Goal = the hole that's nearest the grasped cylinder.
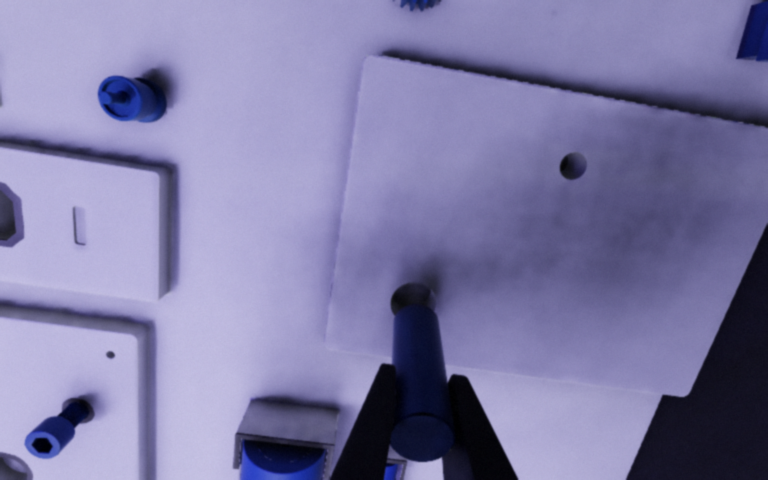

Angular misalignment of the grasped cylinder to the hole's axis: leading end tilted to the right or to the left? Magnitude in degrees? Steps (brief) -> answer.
Leading end at [415, 323]
30 mm back along its center line: [419, 382]
If it were straight, that would be at [426, 374]
The difference has a component of 8.2 px to the left
At about 3.52 px/mm, that's 8.2 / 3.52 = 2.3 mm
Its tail end leans asin(2.3 / 30) = 4° that way, so its leading end points to the right
So: 4 degrees right
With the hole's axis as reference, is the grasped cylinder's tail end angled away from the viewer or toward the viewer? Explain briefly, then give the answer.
Leading end at [415, 323]
30 mm back along its center line: [419, 382]
If it were straight, that would be at [426, 374]
The difference has a component of 6.6 px away from the viewer
At about 3.0 px/mm, that's 6.6 / 3.0 = 2.2 mm
Its tail end leans asin(2.2 / 30) = 4° that way, so its leading end points toward the viewer
So: Away
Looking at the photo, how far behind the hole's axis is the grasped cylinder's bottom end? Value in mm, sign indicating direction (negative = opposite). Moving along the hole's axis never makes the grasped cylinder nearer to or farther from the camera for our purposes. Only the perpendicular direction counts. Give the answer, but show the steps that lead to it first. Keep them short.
Leading end at [415, 323], hole at [413, 303]
Gap along the axis ≈ 8.1 mm
Pushed straight in, it lands at [413, 312]
Its miss has a component of 8.6 px away from the viewer
Scale that way ≈ 2.43 px/mm
Offset = 8.6 / 2.43 = 3.5 mm
So: 3.5
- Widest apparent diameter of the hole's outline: 45 px
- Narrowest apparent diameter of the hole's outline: 40 px
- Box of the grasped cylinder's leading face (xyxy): [393, 303, 438, 341]
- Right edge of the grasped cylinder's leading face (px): [438, 319]
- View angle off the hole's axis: 27 degrees
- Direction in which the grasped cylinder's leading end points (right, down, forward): [0.04, -0.37, 0.93]
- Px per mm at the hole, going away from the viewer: 2.4
